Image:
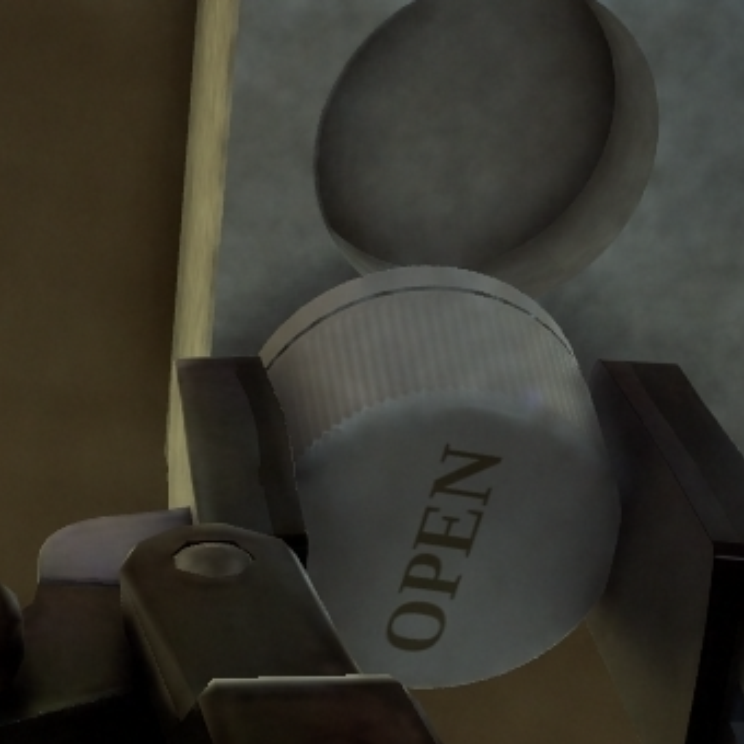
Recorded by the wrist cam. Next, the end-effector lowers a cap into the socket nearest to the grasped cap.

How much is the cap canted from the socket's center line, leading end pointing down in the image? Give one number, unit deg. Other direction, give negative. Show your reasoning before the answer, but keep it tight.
Leading end at (406, 420)
20 mm back along its center line: (440, 542)
If it were straight, that would be at (460, 517)
The difference has a component of 26.2 px down in the image
At about 11.0 px/mm, that's 26.2 / 11.0 = 2.4 mm
Its back end leans asin(2.4 / 20) = 7° that way, so its leading end points up in the image
=> -7

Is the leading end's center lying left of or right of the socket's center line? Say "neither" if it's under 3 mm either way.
left

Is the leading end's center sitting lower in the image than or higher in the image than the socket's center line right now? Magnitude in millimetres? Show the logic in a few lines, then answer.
Leading end at (406, 420), socket at (485, 150)
Gap along the axis ≈ 13.7 mm
Pushed straight in, it lands at (376, 364)
Its miss has a component of 214.7 px down in the image
Scale that way ≈ 10.15 px/mm
Offset = 214.7 / 10.15 = 21.2 mm
=> lower, 21.2 mm

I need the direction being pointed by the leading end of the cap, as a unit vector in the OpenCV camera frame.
[0.04, -0.55, 0.84]

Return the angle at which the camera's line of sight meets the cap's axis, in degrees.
31°
